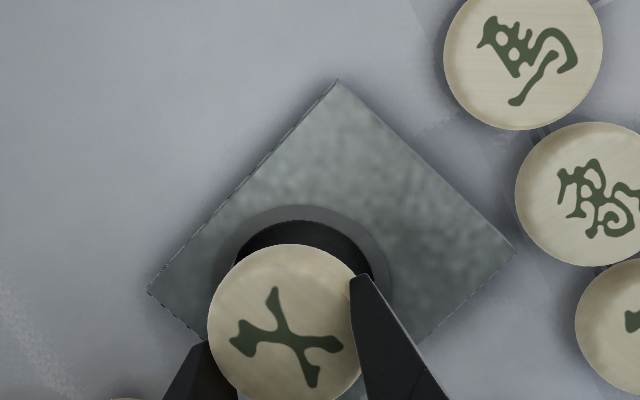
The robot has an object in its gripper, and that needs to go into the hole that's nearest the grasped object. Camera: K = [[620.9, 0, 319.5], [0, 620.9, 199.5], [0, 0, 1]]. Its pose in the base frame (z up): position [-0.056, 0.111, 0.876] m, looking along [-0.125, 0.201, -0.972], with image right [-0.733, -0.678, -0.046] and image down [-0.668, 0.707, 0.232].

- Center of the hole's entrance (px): (300, 291)
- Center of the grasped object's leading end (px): (296, 314)
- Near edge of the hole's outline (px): (314, 221)
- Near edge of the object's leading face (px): (310, 244)
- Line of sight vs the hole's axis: 22°
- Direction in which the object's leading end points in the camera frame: [0.15, -0.24, 0.96]
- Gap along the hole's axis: 17.9 mm
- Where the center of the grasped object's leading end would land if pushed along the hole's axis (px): (302, 285)
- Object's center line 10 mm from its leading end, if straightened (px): (292, 332)
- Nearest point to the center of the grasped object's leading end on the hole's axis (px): (294, 320)

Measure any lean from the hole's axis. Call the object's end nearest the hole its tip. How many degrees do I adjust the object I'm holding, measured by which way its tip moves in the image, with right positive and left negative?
-6°

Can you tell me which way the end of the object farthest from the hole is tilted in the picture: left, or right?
Left

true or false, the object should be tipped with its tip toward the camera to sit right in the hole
false

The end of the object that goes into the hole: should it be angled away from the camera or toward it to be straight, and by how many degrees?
Away from the camera, 2°

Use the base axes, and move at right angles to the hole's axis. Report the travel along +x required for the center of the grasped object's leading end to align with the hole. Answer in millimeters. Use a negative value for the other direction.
-0.8

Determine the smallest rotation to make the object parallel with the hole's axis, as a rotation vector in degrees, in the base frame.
[5, -4, 0]

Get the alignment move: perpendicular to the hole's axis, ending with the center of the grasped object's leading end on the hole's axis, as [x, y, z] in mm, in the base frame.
[-0.8, 1.4, 0.0]

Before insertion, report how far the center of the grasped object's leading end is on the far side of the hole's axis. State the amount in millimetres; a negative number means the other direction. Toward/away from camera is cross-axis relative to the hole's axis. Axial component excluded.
-1.6

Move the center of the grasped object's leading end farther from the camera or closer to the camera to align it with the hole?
Farther

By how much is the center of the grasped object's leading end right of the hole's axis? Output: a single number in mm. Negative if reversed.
0.1
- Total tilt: 6°
